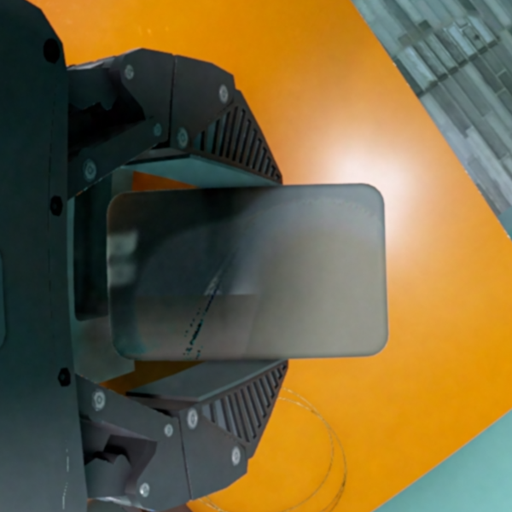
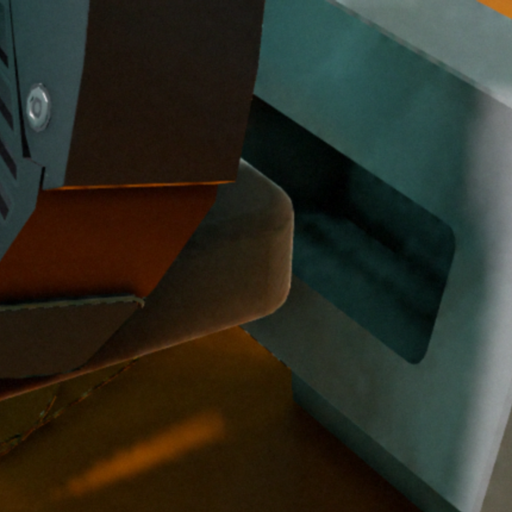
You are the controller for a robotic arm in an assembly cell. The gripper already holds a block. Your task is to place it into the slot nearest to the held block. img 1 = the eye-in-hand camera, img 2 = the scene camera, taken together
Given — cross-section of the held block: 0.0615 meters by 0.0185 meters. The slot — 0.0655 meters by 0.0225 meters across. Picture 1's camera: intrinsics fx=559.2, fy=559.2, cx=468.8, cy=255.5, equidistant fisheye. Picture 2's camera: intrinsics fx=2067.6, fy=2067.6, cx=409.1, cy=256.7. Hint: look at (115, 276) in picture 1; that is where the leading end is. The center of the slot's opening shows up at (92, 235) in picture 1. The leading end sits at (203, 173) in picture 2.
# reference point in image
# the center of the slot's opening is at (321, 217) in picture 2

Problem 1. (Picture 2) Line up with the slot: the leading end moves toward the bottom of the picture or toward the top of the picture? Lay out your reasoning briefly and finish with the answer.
Leading end at (203, 173), slot at (321, 217)
Gap along the axis ≈ 13.4 mm
Pushed straight in, it lands at (273, 176)
Its miss has a component of 39.3 px toward the top of the picture
Scale that way ≈ 6.23 px/mm
Offset = 39.3 / 6.23 = 6.3 mm
Answer: Down
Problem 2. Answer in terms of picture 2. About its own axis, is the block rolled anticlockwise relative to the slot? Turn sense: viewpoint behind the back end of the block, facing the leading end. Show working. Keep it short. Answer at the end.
Across its leading end, its midline runs from (202, 221) to (204, 124)
Matched to the slot, that would run from (203, 222) to (203, 122)
So it's rolled about 3° clockwise
Answer: No
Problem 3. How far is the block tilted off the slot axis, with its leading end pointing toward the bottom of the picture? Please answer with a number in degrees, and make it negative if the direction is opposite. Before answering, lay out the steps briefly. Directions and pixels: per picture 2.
Leading end at (203, 173)
10 mm back along its center line: (149, 187)
If it were straight, that would be at (149, 171)
The difference has a component of 16.8 px toward the bottom of the picture
At about 6.4 px/mm, that's 16.8 / 6.4 = 2.6 mm
Its back end leans asin(2.6 / 10) = 15° that way, so its leading end points toward the top of the picture
Answer: -15
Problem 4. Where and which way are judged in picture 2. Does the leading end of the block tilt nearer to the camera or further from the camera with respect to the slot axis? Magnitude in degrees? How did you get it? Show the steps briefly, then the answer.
If it were straight, the block would be seen about 58° from end-on
It's seen about 61° from end-on
Its back end leans 61 - 58 = 3° further from the camera, so its leading end points nearer to the camera
Answer: 3° nearer
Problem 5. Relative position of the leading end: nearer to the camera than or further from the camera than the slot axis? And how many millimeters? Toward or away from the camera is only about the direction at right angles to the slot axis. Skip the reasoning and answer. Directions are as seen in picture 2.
14.0 mm further
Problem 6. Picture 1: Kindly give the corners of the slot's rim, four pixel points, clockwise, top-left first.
(77, 147), (113, 154), (111, 315), (75, 322)
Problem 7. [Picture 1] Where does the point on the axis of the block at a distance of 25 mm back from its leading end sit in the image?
(173, 274)
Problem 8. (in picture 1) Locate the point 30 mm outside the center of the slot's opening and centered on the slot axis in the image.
(149, 236)
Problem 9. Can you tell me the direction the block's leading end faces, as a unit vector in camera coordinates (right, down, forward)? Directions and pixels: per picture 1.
[-0.98, 0.03, -0.19]
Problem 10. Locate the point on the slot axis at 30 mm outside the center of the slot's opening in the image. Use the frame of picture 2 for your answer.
(157, 212)
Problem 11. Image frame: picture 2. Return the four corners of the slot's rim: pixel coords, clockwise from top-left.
(233, 80), (460, 232), (420, 372), (203, 204)
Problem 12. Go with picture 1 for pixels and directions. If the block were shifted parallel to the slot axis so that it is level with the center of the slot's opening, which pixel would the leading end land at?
(90, 274)
